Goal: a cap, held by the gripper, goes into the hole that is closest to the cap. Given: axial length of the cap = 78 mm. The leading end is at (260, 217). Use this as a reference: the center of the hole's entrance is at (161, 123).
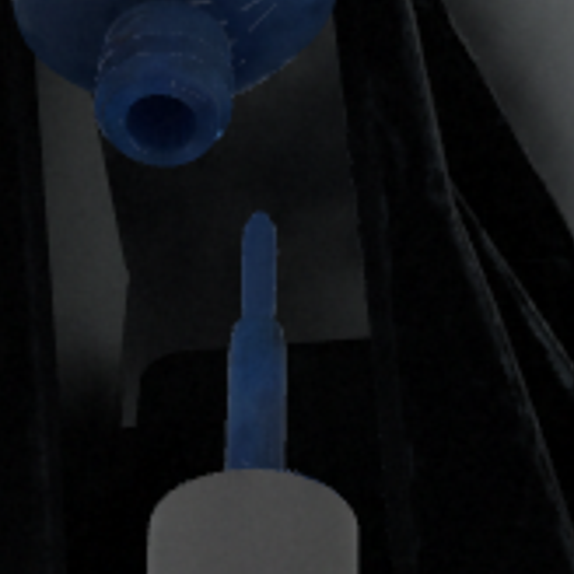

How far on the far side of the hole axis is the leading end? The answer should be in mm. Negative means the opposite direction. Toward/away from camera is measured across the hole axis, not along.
5.5
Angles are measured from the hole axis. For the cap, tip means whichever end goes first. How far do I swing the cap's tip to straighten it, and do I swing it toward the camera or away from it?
4°, away from the camera
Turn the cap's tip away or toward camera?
away
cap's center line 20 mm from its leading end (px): (256, 389)
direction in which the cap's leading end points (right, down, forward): [0.00, -0.77, 0.63]
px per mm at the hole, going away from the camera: 8.5
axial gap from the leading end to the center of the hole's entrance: 5.8 mm
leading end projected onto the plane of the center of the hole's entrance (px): (261, 174)
